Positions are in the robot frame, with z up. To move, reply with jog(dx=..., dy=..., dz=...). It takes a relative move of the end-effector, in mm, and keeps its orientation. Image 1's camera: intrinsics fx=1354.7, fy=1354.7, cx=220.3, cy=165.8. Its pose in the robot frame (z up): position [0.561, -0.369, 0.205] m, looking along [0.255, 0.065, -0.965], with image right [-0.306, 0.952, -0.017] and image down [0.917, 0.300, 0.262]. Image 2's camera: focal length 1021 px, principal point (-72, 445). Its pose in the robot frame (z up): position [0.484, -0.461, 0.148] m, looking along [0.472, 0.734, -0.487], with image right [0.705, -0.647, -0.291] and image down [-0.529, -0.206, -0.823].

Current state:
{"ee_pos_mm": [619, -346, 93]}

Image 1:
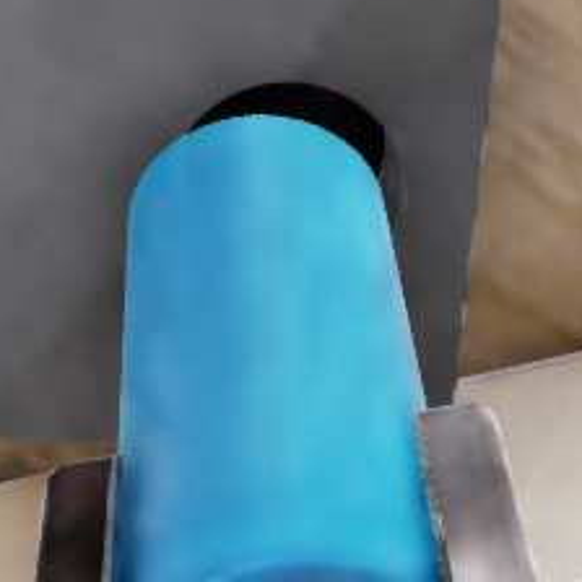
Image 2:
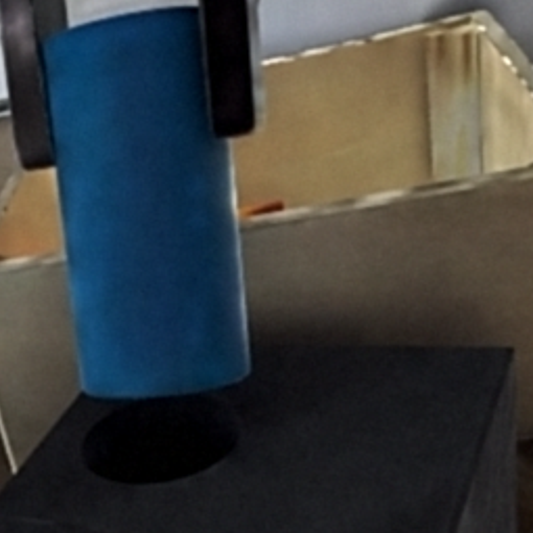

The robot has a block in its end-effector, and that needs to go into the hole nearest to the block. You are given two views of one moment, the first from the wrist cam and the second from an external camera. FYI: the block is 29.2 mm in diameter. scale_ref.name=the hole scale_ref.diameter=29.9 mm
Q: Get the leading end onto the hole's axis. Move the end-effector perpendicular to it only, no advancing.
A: jog(dx=0, dy=4, dz=0)
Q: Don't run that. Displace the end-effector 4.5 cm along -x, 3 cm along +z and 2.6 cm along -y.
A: jog(dx=-45, dy=-26, dz=30)
